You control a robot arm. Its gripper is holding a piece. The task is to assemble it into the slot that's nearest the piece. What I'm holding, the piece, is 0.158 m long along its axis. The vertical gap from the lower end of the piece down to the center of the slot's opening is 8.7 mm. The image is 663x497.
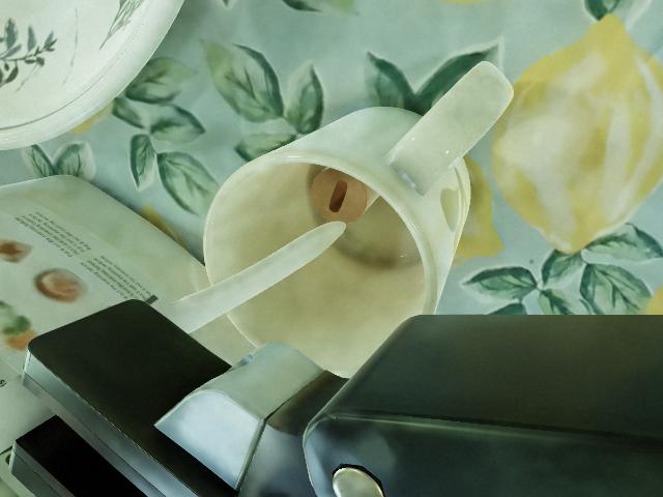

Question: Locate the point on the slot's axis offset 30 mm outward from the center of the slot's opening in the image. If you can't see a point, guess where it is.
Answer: (308, 223)

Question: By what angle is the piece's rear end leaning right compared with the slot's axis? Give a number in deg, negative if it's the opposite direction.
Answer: -3

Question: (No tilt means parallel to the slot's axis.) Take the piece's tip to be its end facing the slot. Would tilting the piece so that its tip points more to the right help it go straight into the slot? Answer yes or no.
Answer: no

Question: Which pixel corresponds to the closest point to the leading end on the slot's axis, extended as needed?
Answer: (330, 203)

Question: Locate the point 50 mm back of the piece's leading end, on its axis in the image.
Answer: (279, 263)

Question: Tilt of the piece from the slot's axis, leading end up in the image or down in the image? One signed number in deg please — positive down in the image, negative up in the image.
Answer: 8

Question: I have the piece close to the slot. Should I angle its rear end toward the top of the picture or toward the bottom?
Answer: Bottom

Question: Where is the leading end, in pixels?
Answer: (343, 226)

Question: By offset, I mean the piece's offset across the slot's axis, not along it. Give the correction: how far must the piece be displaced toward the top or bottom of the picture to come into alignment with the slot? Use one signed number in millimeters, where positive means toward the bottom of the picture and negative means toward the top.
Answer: -8 mm

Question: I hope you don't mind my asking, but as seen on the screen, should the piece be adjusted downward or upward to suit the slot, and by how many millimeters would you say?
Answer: Upward, 8 mm

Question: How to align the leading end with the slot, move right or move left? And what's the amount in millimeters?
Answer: left, 5 mm

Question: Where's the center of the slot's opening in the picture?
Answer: (338, 196)

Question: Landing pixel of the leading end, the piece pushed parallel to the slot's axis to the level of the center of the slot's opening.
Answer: (350, 218)
